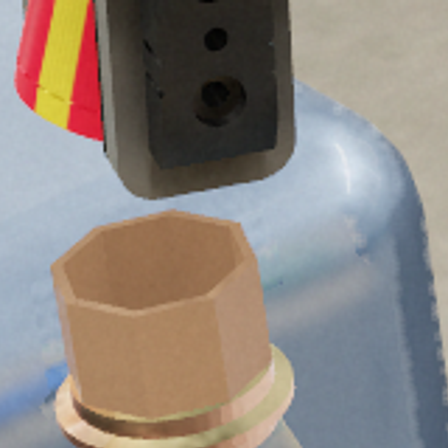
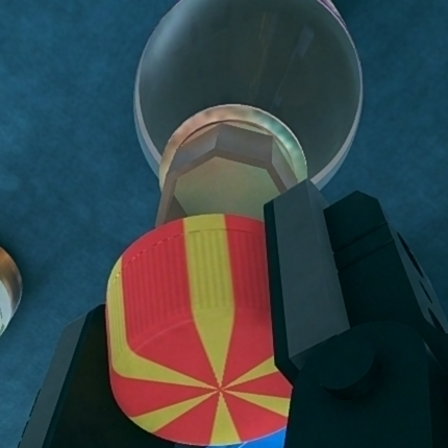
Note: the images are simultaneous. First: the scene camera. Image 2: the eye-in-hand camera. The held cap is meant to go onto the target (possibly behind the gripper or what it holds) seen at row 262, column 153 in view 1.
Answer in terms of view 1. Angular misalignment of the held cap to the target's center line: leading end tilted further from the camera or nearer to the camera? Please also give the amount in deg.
3.5 degrees nearer
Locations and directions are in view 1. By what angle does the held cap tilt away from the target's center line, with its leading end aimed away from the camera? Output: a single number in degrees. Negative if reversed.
-3.5
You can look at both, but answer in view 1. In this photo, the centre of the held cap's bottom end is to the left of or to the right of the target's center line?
Right
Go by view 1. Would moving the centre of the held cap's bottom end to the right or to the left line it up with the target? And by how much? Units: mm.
2 mm left
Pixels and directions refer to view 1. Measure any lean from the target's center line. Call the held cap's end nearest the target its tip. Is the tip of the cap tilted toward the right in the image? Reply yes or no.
no
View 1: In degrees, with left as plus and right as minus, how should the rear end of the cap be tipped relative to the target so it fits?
+15.5°
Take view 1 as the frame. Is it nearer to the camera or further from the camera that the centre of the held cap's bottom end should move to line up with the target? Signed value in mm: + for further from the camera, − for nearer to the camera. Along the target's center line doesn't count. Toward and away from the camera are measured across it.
1
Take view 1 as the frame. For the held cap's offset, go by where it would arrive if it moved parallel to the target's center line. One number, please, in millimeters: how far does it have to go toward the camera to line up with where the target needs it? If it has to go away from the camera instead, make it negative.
-1 mm
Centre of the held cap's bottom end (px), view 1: (143, 98)
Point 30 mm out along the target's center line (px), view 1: (118, 47)
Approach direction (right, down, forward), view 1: [0.15, 0.85, 0.50]
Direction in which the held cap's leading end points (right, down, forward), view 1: [-0.11, 0.89, 0.44]
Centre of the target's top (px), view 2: (225, 218)
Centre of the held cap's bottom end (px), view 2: (210, 296)
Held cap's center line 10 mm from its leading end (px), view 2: (215, 344)
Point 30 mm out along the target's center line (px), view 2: (209, 306)
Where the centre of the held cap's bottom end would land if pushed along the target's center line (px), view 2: (222, 230)
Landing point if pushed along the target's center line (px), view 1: (169, 265)
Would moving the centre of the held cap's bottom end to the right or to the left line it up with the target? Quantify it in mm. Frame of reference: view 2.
0 mm
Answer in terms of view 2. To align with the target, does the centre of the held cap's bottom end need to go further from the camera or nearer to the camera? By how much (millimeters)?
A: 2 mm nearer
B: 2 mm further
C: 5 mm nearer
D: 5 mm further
A
